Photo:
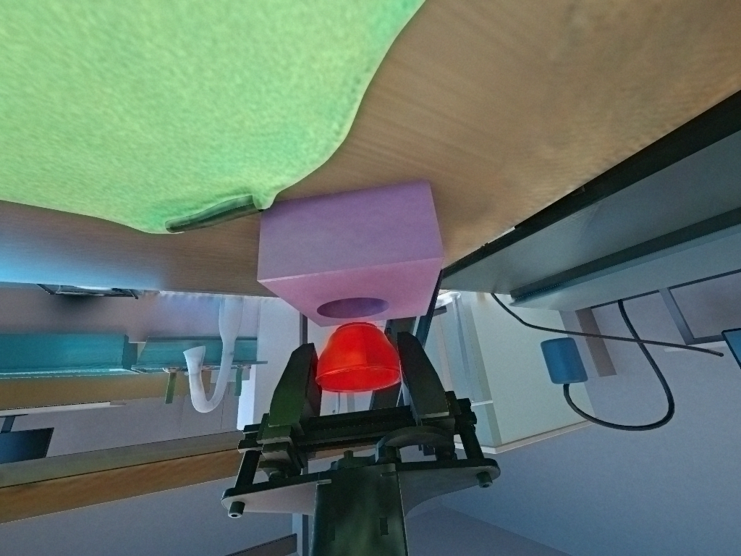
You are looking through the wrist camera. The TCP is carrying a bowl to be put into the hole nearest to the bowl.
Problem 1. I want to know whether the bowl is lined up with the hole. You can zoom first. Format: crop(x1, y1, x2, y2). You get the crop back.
crop(310, 270, 450, 410)
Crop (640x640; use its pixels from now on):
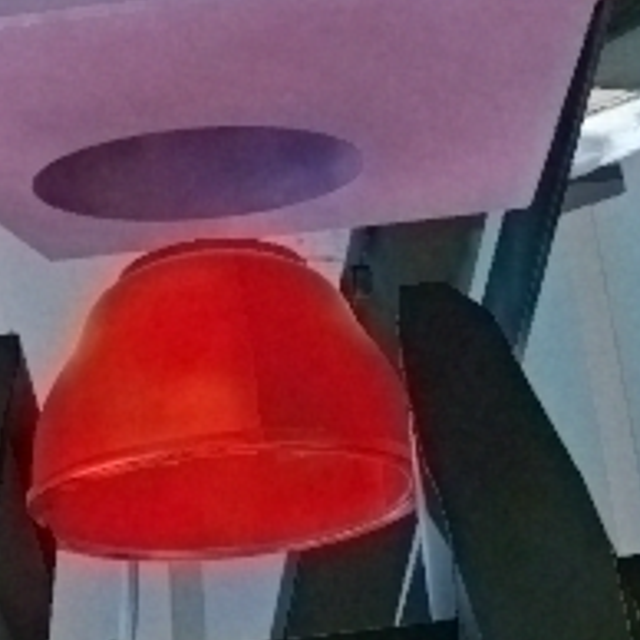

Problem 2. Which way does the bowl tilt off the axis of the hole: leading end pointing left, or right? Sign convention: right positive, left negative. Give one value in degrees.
0

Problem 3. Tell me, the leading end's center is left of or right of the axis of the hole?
right

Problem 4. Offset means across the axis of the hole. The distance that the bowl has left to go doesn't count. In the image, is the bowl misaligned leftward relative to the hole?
No

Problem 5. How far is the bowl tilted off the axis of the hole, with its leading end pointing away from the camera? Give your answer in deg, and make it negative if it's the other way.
13

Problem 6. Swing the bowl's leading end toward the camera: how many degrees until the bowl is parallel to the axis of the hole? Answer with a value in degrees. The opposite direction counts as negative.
13

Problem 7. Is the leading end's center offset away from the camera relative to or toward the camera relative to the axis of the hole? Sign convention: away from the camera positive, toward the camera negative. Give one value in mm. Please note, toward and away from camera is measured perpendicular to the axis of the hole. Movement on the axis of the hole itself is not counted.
-3.4

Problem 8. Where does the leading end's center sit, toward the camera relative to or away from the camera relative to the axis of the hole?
toward
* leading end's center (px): (213, 281)
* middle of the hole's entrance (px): (200, 179)
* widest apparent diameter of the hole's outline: 335 px
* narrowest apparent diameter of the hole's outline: 92 px
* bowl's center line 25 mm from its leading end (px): (227, 479)
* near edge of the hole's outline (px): (196, 127)
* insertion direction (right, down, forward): [-0.09, -0.93, 0.37]
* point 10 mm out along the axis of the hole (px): (205, 252)
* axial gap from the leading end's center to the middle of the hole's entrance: 14.5 mm
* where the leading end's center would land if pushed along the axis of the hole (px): (205, 171)
